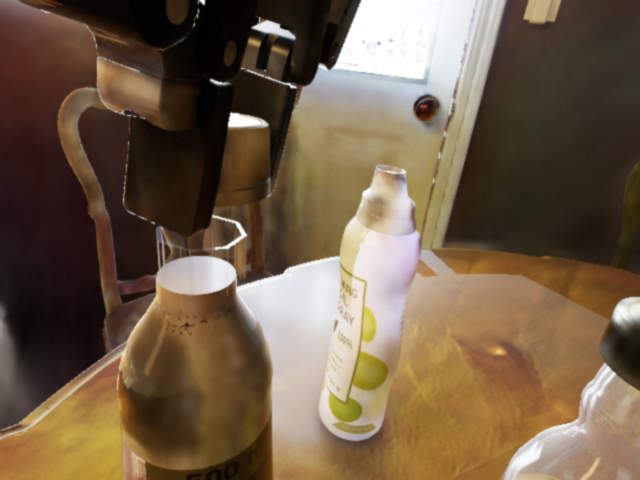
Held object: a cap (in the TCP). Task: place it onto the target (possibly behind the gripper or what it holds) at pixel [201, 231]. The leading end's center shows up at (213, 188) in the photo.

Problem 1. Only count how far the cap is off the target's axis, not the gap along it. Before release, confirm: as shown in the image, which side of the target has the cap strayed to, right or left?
Right

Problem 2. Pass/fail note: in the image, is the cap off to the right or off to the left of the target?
Off to the right

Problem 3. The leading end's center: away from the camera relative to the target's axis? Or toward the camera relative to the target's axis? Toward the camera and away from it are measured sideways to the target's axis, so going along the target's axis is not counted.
toward

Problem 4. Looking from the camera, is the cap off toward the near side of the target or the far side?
Near side

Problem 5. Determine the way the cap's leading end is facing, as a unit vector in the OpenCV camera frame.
[-0.09, 0.91, 0.40]

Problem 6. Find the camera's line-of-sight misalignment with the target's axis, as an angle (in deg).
66

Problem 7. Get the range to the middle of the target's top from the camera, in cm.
13.1 cm

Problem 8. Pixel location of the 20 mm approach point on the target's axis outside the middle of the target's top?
(200, 169)

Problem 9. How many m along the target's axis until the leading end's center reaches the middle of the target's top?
0.0152 m
